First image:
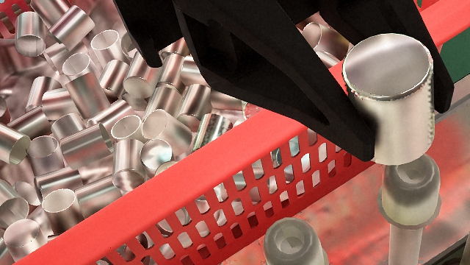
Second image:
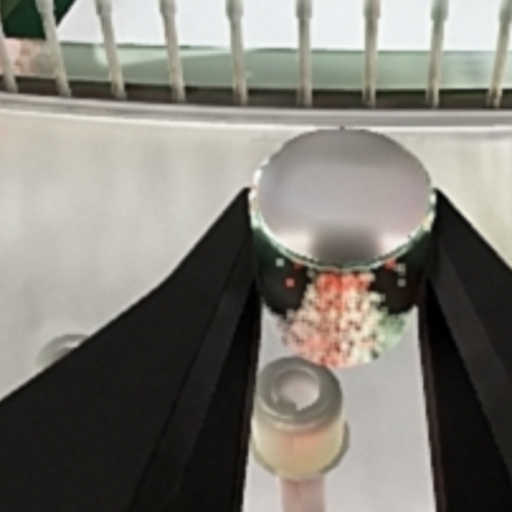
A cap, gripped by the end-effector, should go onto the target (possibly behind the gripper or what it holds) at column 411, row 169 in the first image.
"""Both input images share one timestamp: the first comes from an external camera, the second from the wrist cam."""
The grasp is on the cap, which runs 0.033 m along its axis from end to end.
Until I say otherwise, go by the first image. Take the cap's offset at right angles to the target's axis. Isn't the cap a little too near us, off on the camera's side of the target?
Yes

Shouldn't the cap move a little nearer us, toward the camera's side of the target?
No

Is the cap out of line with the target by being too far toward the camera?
Yes

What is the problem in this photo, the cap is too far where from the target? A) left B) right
A

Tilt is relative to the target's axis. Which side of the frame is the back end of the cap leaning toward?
Left

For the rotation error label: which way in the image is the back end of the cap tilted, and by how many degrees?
Left, 4°

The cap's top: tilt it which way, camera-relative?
Toward the camera.

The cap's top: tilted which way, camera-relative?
Away from the camera.

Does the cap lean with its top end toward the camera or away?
away
